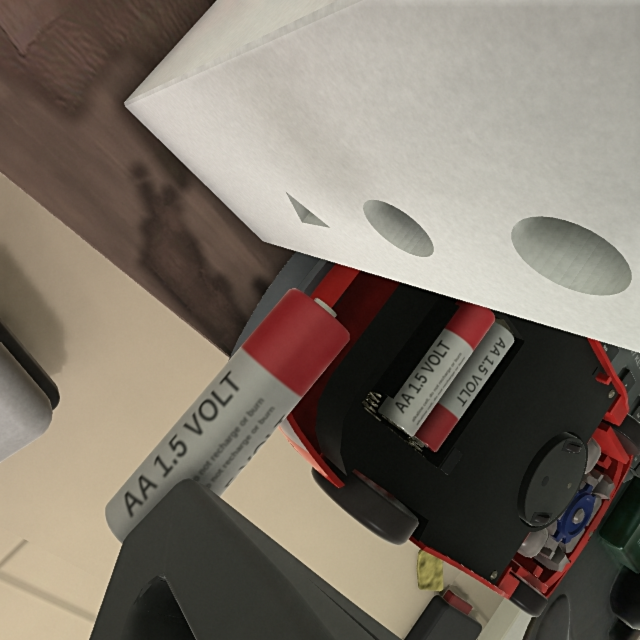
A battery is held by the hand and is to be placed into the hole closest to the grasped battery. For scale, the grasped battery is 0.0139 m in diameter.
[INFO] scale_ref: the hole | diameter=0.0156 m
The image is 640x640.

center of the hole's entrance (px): (397, 229)
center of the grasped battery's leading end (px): (326, 306)
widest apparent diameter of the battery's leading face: 74 px
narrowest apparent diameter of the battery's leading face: 9 px
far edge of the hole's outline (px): (388, 241)
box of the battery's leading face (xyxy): [297, 282, 355, 330]
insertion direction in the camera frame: [0.60, -0.79, 0.14]
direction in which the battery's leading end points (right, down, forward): [0.64, -0.76, 0.09]
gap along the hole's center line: 19.7 mm
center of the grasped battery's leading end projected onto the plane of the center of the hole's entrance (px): (389, 222)
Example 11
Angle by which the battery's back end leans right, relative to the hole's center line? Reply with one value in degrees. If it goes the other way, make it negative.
-3
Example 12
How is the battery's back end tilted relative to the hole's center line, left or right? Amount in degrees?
3° left
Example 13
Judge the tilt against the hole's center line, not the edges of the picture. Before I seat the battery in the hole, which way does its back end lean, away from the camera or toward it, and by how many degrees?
Away from the camera, by 3 degrees.
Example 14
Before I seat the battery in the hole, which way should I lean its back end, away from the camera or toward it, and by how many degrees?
Toward the camera, by 3 degrees.
